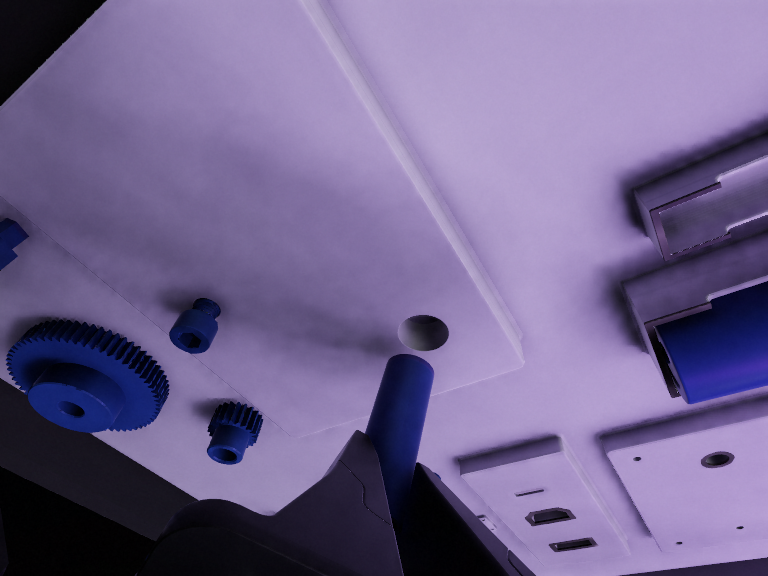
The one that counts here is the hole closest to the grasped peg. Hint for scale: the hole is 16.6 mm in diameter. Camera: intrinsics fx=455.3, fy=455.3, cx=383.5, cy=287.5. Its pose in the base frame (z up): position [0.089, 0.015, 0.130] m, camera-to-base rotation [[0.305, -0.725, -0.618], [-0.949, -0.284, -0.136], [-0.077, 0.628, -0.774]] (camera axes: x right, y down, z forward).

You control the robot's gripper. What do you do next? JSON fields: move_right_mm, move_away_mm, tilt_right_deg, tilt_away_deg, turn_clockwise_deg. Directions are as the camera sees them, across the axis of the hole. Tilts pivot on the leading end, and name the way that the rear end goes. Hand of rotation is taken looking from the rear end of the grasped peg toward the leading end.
{"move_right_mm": 3.8, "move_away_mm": -6.3, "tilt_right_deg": 10, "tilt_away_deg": -2, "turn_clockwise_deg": 0}

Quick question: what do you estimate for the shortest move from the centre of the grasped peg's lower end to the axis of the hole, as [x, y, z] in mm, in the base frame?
[7.2, -1.5, 0.0]

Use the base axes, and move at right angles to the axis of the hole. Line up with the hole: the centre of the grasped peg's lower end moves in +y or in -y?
-y

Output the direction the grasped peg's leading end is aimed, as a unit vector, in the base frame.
[0.09, -0.15, -0.98]

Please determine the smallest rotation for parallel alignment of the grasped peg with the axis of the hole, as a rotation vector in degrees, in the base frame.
[9, 5, 0]

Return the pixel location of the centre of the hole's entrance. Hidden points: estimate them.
[423, 333]

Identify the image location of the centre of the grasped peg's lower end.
[410, 369]

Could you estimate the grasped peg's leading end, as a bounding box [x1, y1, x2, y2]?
[386, 352, 434, 385]

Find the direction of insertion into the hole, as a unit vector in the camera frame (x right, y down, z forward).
[0.08, -0.63, 0.77]

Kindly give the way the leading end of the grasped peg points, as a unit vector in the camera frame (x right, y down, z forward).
[0.25, -0.64, 0.73]

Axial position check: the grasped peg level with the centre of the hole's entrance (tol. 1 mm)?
no

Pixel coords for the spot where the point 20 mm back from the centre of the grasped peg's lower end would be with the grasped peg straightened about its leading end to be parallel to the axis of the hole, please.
[408, 421]

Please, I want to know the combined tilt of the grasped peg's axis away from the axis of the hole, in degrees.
10
